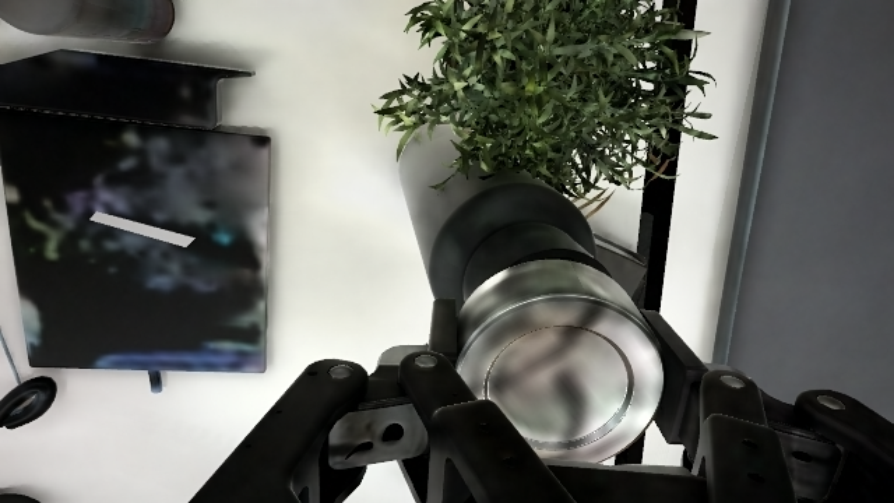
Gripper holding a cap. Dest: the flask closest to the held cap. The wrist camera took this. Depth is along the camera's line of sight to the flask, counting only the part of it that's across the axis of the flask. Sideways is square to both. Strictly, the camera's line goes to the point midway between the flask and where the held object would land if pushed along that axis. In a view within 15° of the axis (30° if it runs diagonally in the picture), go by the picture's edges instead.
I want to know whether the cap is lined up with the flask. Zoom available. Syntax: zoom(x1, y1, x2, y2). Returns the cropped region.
zoom(390, 160, 690, 460)
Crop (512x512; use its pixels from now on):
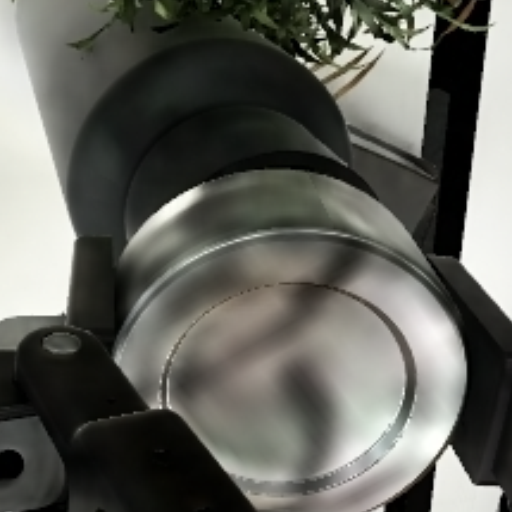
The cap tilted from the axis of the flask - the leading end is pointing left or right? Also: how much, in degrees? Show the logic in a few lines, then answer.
Leading end at x=265, y=316
20 mm back along its center line: x=284, y=384
If it were straight, that would be at x=305, y=380
The difference has a component of 19.8 px left
At about 6.37 px/mm, that's 19.8 / 6.37 = 3.1 mm
Its rear end leans asin(3.1 / 20) = 9° that way, so its leading end points right
So: Right, 9°
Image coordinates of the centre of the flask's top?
x=273, y=268
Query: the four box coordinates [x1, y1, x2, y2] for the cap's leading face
[104, 167, 427, 446]
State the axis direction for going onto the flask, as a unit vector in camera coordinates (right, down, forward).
[-0.15, -0.34, 0.93]
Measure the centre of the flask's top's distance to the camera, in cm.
18.2 cm
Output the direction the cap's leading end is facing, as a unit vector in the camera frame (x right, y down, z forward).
[0.02, -0.37, 0.93]
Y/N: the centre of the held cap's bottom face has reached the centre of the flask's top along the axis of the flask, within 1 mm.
No
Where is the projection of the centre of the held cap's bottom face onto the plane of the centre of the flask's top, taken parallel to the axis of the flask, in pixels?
x=236, y=271
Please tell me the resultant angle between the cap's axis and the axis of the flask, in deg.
10°
